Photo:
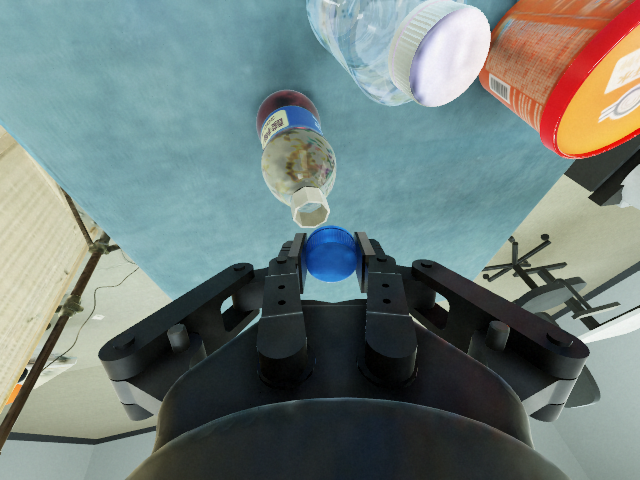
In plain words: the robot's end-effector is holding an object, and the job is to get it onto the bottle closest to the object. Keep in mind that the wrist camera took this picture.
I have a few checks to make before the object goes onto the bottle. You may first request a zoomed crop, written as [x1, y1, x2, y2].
[240, 190, 370, 320]
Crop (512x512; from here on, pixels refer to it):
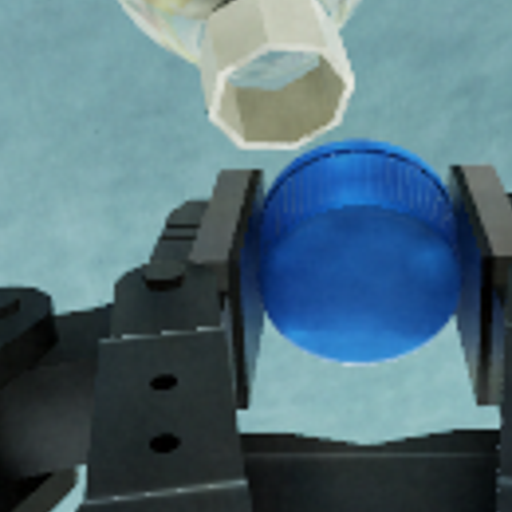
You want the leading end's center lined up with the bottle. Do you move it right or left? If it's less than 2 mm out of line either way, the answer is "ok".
Left
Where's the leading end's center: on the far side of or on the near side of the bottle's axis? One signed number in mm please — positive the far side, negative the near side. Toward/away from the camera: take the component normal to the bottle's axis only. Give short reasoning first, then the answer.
Leading end at (356, 222), bottle at (281, 99)
Gap along the axis ≈ 23.2 mm
Pushed straight on, it lands at (327, 122)
Its miss has a component of 34.7 px to the far side
Scale that way ≈ 4.18 px/mm
Offset = 34.7 / 4.18 = 8.3 mm
=> 8.3
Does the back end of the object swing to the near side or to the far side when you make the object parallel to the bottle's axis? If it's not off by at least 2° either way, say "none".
Far side
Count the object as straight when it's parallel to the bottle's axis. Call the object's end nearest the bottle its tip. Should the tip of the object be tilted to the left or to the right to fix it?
The tip should be tilted to the left.
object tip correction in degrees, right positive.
-8
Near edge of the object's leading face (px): (339, 139)
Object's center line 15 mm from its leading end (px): (360, 279)
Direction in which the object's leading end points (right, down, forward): [0.01, -0.53, 0.85]
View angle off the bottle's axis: 43°
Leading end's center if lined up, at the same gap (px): (307, 201)
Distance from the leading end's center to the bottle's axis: 10.5 mm
